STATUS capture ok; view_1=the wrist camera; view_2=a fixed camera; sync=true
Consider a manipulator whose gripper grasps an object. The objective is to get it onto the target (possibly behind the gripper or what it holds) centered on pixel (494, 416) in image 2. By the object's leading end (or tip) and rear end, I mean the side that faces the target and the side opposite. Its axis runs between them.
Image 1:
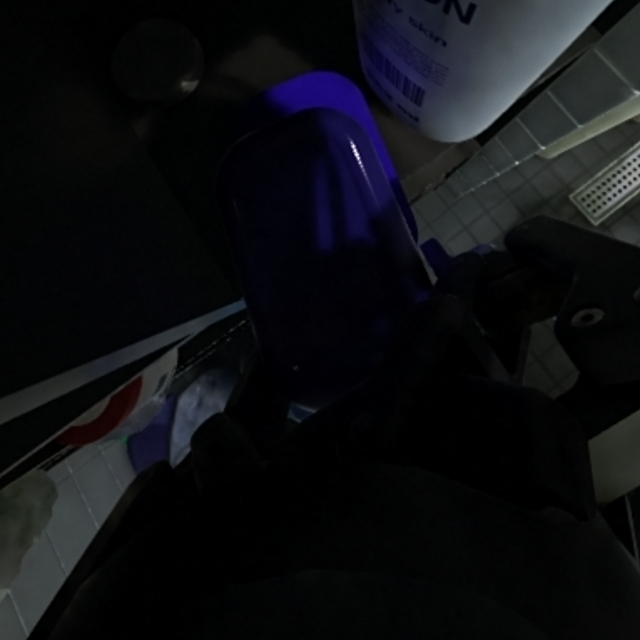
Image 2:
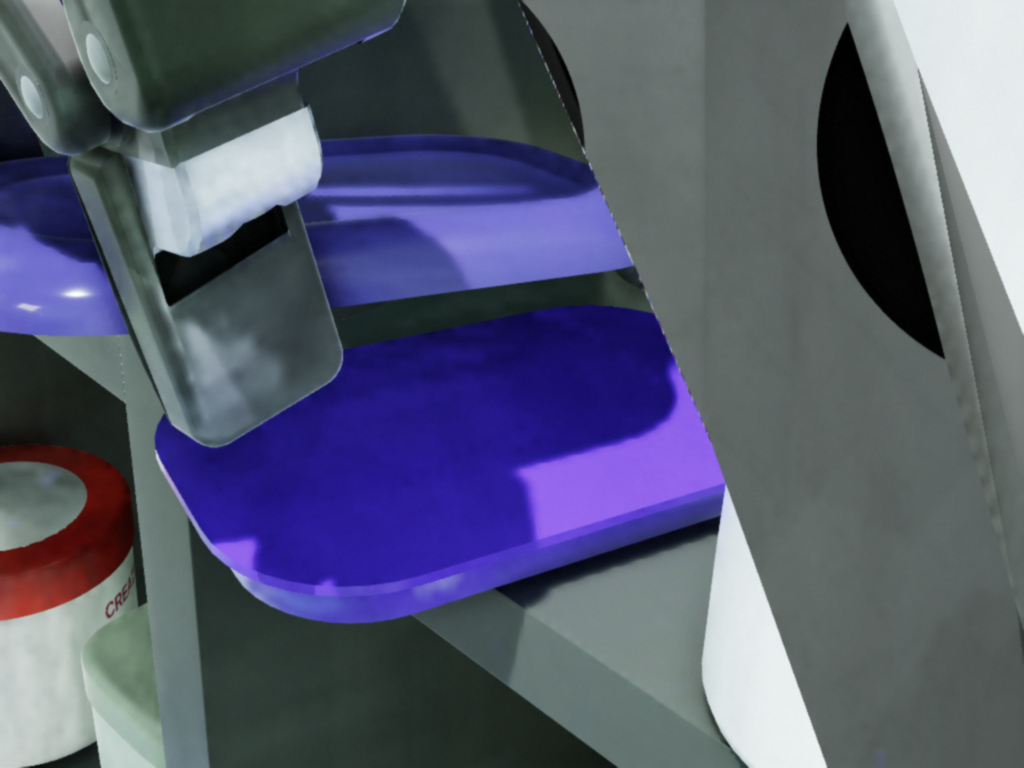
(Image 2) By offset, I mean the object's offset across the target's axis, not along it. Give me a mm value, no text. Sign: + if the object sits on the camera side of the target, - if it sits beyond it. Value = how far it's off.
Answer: 6.7
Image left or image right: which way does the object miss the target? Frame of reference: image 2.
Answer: Image left
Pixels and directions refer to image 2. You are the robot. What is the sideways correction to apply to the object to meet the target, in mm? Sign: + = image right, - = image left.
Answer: +31.3 mm
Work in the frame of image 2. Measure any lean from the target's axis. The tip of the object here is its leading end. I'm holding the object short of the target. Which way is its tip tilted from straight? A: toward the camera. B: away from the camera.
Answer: A
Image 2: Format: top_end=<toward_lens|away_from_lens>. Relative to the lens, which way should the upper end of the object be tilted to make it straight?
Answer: top_end=toward_lens
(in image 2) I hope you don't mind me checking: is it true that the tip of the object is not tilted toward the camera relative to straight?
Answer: No
